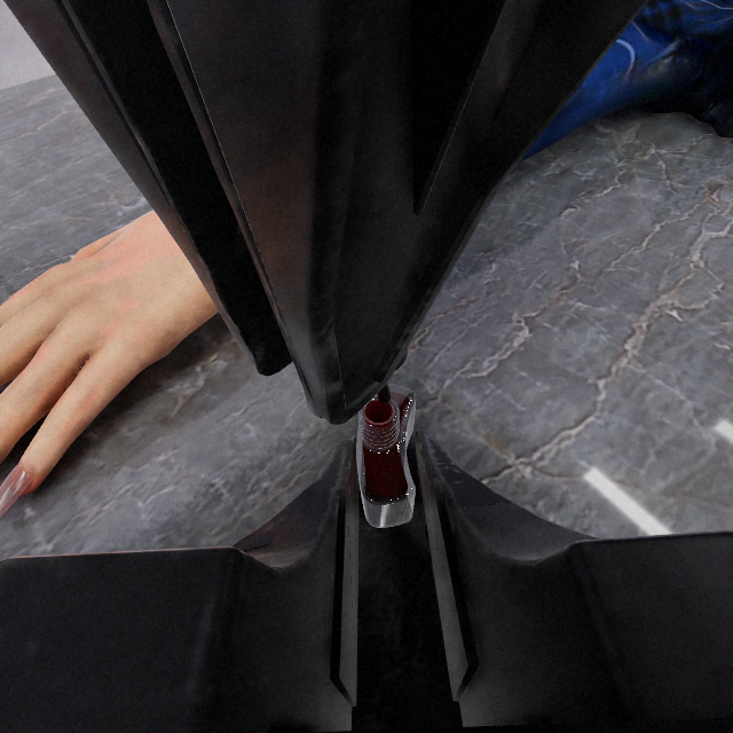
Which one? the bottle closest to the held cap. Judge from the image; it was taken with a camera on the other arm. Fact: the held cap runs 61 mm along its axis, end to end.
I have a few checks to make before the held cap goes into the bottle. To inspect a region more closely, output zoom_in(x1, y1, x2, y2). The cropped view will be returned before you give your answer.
zoom_in(320, 350, 440, 470)
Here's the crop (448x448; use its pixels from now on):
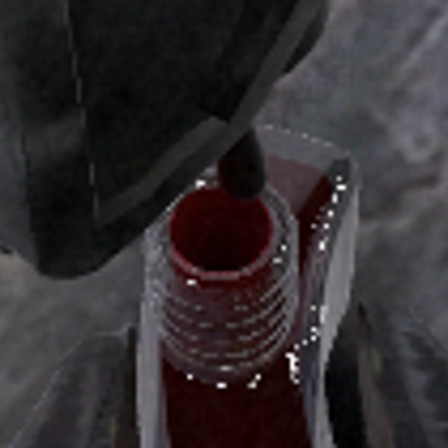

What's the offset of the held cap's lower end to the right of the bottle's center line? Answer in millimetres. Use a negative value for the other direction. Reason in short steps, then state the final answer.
Lower end at (244, 184), bottle at (220, 227)
Gap along the axis ≈ 1.9 mm
Pushed straight in, it lands at (245, 197)
Its miss has a component of 27.6 px right
Scale that way ≈ 13.21 px/mm
Offset = 27.6 / 13.21 = 2.1 mm
Answer: +2.1

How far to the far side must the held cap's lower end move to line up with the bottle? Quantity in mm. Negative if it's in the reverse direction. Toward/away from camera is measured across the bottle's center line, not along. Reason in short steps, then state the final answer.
Lower end at (244, 184), bottle at (220, 227)
Gap along the axis ≈ 1.9 mm
Pushed straight in, it lands at (245, 197)
Its miss has a component of 28.1 px to the far side
Scale that way ≈ 11.42 px/mm
Offset = 28.1 / 11.42 = 2.5 mm
Answer: -2.5
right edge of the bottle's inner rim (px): (269, 223)
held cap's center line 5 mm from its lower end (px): (238, 151)
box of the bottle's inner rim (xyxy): [172, 186, 269, 271]
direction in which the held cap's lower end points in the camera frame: [0.13, 0.53, 0.84]
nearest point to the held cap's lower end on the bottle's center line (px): (219, 214)
